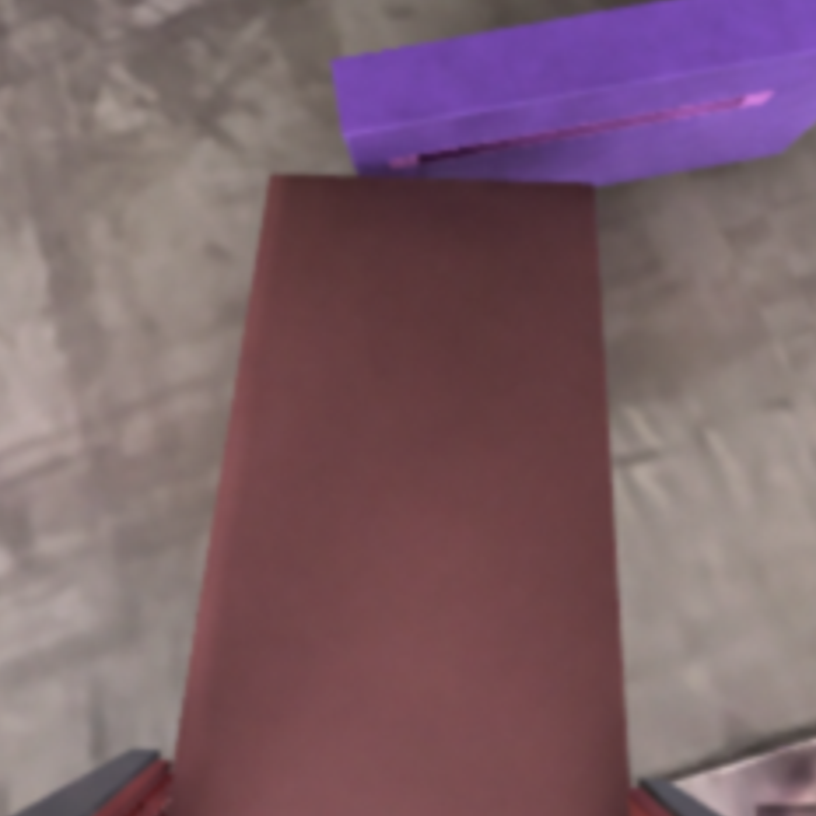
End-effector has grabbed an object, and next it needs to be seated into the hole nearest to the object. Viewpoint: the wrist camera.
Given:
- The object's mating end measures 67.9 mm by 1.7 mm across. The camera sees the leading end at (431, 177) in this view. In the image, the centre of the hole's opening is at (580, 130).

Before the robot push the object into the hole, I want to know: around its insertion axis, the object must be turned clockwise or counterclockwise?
Counterclockwise

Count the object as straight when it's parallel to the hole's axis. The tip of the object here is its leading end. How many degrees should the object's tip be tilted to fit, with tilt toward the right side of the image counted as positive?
-10°

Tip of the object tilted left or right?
Right

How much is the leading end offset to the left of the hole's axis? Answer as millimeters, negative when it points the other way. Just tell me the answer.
+33.1

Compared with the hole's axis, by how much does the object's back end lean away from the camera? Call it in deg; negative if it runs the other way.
-17

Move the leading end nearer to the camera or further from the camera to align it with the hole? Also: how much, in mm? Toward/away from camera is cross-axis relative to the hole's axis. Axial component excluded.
Unclear from this view: probably between 10.0 mm further and 21.0 mm further. I'd look again from closer, or from another side.

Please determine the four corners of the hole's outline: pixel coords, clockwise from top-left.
(416, 155), (747, 96), (738, 106), (417, 164)

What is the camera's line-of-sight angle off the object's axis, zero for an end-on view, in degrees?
59°

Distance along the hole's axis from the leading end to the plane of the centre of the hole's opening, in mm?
6.7 mm

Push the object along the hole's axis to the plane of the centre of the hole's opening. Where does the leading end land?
(426, 147)

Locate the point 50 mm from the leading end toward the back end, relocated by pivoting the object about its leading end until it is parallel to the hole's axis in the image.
(477, 421)
